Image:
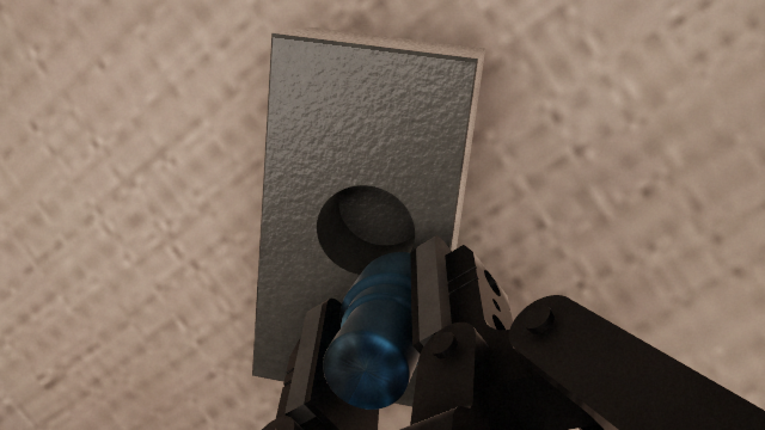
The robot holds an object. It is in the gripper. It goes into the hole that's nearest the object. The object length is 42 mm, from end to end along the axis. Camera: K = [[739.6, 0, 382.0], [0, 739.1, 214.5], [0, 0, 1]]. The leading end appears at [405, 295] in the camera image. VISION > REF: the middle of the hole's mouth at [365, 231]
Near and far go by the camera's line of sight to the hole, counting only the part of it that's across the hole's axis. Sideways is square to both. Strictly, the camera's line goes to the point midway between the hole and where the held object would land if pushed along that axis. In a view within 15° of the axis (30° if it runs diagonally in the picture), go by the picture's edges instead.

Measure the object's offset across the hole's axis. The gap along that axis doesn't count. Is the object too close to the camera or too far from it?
Too far
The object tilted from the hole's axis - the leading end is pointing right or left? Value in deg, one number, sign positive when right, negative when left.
1
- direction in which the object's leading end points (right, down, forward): [0.19, -0.26, 0.95]
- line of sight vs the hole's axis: 22°
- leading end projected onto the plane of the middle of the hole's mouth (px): [411, 279]
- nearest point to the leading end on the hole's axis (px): [355, 245]
